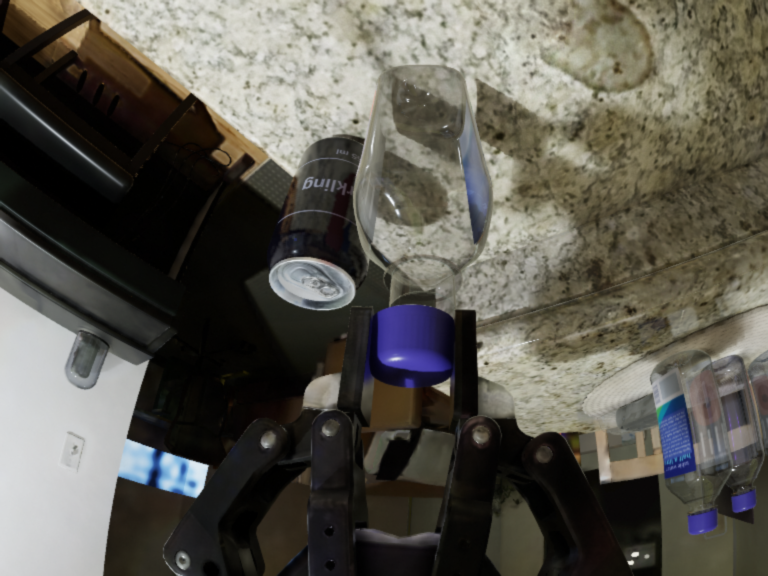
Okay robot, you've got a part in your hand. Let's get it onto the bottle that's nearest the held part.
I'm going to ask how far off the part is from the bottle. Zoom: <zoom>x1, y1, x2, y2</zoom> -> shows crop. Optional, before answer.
<zoom>340, 230, 510, 400</zoom>
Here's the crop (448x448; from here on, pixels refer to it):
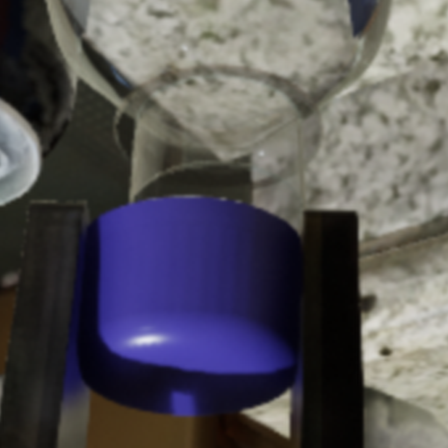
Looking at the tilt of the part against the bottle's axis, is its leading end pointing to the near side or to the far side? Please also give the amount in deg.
near side, 1 degree
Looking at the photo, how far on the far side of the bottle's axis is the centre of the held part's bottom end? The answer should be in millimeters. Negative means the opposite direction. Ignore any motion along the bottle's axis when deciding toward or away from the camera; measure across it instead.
-1.4
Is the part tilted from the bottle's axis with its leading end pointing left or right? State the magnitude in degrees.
left, 1 degree
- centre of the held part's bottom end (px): (191, 251)
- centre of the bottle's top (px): (217, 215)
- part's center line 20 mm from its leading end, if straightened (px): (185, 387)
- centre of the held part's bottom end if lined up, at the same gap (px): (217, 256)
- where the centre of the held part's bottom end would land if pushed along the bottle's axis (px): (192, 210)
